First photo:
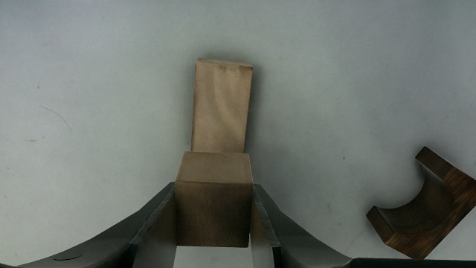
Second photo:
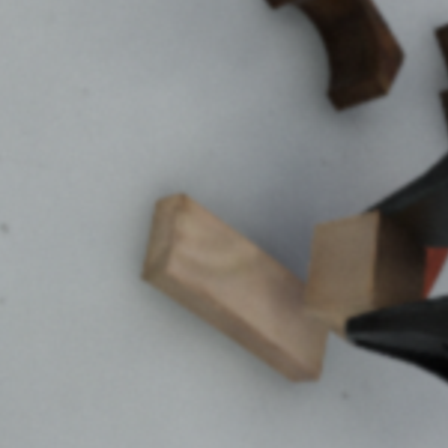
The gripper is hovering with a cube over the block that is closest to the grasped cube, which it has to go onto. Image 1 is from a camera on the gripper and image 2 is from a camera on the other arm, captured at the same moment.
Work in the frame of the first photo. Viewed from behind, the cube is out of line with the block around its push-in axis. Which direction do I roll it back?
Clockwise
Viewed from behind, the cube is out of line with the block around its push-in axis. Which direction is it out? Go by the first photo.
Counterclockwise
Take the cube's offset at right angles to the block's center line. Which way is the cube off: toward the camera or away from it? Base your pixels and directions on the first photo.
Away from the camera, 5.1 mm.
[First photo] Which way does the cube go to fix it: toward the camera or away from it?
Toward the camera, 5.1 mm.
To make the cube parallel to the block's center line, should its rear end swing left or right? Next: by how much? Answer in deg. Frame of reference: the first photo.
0°
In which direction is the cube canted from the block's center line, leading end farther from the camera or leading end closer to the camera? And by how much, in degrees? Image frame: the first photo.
Farther, 1°
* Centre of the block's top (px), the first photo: [217, 144]
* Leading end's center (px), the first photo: [215, 180]
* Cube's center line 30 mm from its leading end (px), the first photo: [213, 216]
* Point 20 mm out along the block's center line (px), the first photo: [217, 159]
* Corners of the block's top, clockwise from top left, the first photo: [195, 61], [253, 66], [236, 213], [186, 210]
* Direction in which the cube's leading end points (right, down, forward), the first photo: [-0.03, -0.34, 0.94]
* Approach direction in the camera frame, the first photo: [-0.04, -0.36, 0.93]
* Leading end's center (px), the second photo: [333, 286]
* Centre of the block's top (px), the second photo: [257, 289]
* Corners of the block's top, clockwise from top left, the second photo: [182, 190], [333, 304], [320, 382], [167, 273]
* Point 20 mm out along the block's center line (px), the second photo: [297, 283]
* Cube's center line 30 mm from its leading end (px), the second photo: [400, 275]
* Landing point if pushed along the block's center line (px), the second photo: [266, 296]
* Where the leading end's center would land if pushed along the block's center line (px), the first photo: [216, 152]
